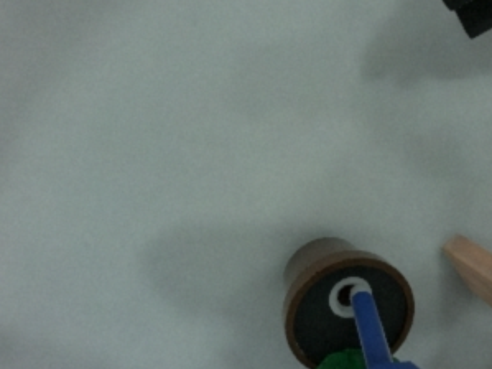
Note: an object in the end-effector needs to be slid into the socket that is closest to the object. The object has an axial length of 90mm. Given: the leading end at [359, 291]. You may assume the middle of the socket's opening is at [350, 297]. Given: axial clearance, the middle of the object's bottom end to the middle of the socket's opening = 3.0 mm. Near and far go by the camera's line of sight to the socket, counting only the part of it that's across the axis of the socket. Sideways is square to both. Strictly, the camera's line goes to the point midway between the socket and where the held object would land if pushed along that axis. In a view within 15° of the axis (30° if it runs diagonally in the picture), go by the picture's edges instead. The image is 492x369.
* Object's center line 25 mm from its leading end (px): [368, 324]
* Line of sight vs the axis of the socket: 30 degrees
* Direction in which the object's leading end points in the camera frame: [-0.02, -0.43, 0.90]
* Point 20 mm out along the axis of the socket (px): [362, 315]
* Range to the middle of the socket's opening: 25.4 cm
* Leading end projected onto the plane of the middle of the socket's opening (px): [357, 288]
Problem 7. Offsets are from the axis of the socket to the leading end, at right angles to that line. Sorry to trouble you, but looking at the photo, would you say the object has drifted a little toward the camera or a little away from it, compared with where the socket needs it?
toward
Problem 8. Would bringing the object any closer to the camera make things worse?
Yes
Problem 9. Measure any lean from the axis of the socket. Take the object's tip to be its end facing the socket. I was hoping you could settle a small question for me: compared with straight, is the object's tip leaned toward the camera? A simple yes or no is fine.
Yes
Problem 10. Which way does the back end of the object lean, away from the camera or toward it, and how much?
Away from the camera, 6 degrees.
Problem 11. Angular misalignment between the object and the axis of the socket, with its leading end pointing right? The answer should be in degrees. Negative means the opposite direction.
12
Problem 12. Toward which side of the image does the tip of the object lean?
Right
